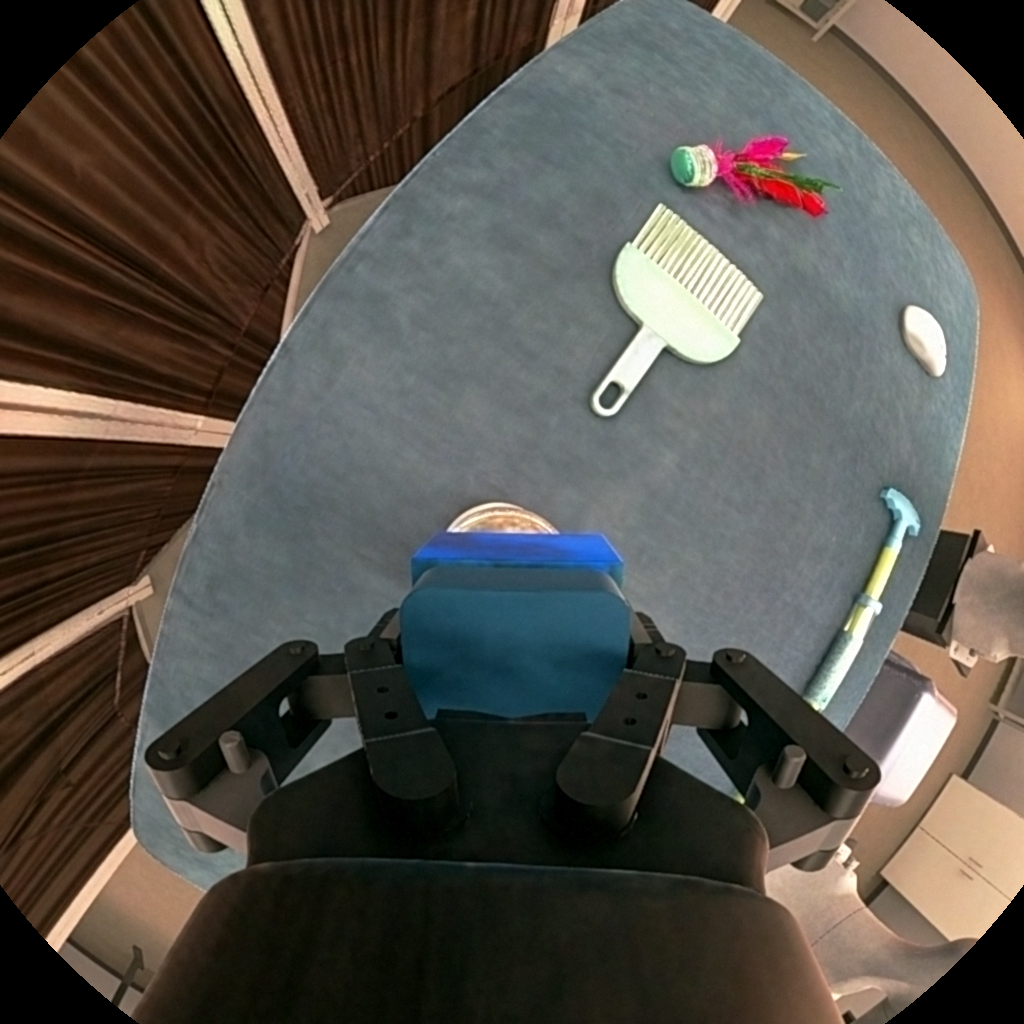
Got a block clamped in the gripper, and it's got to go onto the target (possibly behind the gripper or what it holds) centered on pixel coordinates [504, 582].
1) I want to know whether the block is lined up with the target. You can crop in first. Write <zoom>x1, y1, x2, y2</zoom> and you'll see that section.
<zoom>320, 390, 660, 730</zoom>
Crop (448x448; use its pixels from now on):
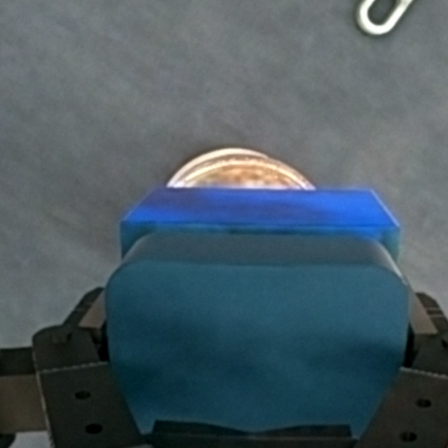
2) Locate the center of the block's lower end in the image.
[261, 292]
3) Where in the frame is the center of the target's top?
[242, 253]
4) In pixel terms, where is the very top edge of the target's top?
[242, 155]
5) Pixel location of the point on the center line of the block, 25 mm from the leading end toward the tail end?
[259, 329]
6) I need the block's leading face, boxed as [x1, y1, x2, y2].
[152, 186, 374, 383]
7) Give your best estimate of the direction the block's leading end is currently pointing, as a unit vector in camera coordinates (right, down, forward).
[0.04, -0.16, 0.99]
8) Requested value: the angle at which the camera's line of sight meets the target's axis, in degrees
16
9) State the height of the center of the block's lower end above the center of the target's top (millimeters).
76.6
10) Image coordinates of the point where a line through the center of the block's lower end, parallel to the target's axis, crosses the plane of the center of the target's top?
[239, 234]
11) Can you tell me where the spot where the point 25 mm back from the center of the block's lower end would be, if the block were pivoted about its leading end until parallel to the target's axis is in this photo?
[273, 323]
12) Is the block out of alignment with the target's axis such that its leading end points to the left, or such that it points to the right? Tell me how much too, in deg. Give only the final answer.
8° right
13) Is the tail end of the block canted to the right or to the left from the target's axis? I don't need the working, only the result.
left
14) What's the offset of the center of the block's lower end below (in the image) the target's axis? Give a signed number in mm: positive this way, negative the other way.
-8.5
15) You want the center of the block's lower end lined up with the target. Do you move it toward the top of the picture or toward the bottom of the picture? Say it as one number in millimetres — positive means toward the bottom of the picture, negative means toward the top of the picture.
8.5
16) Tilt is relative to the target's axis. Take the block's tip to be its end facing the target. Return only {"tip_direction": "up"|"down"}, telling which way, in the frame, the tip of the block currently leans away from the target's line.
{"tip_direction": "up"}
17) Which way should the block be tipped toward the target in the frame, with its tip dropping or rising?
dropping
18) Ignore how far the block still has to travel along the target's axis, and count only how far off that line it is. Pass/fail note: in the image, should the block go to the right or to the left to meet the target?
To the right
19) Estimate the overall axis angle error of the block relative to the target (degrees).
9
